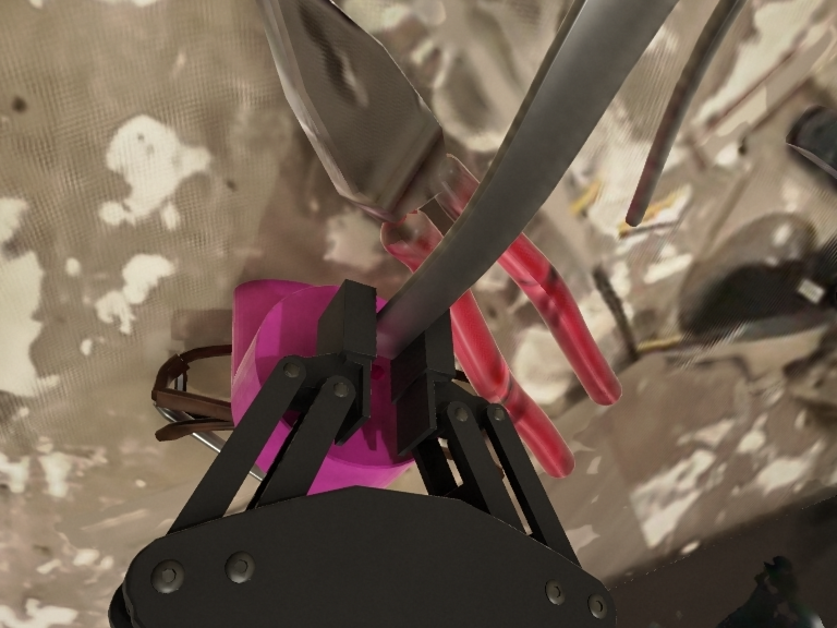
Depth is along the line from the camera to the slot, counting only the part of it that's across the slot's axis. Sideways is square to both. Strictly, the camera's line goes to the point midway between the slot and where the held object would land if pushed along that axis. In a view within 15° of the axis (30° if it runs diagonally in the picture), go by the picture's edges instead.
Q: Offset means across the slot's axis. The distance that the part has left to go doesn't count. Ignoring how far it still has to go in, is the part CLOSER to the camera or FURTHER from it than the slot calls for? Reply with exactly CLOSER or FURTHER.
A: CLOSER
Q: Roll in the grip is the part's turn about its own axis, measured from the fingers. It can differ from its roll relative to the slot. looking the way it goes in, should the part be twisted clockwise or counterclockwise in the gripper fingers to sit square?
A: counterclockwise
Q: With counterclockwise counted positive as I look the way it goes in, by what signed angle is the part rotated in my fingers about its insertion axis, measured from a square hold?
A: -4°
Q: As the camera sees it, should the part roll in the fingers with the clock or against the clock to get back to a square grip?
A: against the clock
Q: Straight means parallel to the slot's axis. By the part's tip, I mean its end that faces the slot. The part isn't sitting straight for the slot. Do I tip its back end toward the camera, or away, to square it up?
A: Away
